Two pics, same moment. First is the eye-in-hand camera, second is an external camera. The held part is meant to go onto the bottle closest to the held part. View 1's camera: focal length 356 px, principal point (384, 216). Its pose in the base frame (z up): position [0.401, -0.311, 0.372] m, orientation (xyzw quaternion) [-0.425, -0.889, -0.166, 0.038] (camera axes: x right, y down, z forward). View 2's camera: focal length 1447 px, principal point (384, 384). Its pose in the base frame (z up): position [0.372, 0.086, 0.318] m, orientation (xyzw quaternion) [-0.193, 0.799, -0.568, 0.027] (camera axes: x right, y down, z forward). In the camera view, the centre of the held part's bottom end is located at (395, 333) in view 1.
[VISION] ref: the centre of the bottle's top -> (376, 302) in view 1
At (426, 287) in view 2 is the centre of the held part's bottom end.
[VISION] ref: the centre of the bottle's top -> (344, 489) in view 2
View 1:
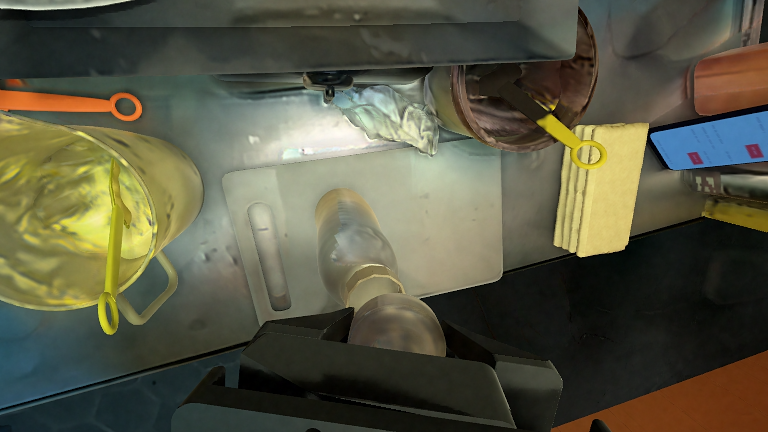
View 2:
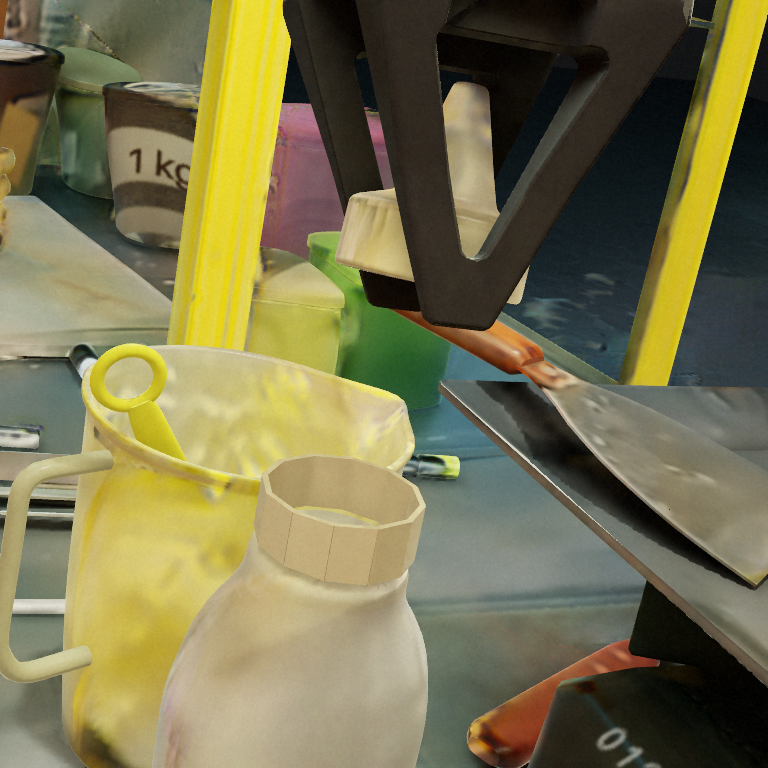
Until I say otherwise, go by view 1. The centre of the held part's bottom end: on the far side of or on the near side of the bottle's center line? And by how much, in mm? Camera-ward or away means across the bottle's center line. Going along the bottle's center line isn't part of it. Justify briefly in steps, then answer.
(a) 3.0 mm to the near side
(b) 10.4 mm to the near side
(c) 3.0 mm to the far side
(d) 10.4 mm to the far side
View 1: leading end at (395, 333), bottle at (376, 302)
View 2: leading end at (426, 287), bottle at (344, 489)
Let g be the gap along the axis, d the offset away from view 1's camera, and s the offset to the right in view 1
s ≈ 3.0 mm
In view 1 it looks 16.9 mm out along the axis: 0.51 g + 0.86 d - 0.01 s = 16.9
In view 2 it looks 48.3 mm out along the axis: 0.91 g - 0.29 d - 0.31 s = 48.3
Solving: g = 50.8 mm, d = -10.4 mm
Answer: b
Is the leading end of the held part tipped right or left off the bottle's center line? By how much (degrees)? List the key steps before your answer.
Leading end at (395, 333)
10 mm back along its center line: (394, 343)
If it were straight, that would be at (400, 345)
The difference has a component of 4.4 px left
At about 2.18 px/mm, that's 4.4 / 2.18 = 2.0 mm
Its rear end leans asin(2.0 / 10) = 12° that way, so its leading end points right
Answer: Right, 12 degrees
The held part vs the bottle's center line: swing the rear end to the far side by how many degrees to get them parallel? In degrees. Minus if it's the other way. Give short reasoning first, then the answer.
Leading end at (395, 333)
10 mm back along its center line: (394, 343)
If it were straight, that would be at (400, 345)
The difference has a component of 3.6 px to the near side
At about 1.81 px/mm, that's 3.6 / 1.81 = 2.0 mm
Its rear end leans asin(2.0 / 10) = 12° that way, so its leading end points to the far side
Answer: 12
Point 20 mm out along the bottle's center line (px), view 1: (383, 319)
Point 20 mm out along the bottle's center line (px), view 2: (358, 412)
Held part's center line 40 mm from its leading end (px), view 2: (461, 111)
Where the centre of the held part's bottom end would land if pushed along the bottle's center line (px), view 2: (387, 488)
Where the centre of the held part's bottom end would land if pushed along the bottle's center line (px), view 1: (375, 286)
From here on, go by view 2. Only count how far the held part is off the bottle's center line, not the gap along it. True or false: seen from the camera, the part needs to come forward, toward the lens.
True
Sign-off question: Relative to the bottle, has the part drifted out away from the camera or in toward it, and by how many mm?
Out away from the camera, 5.3 mm
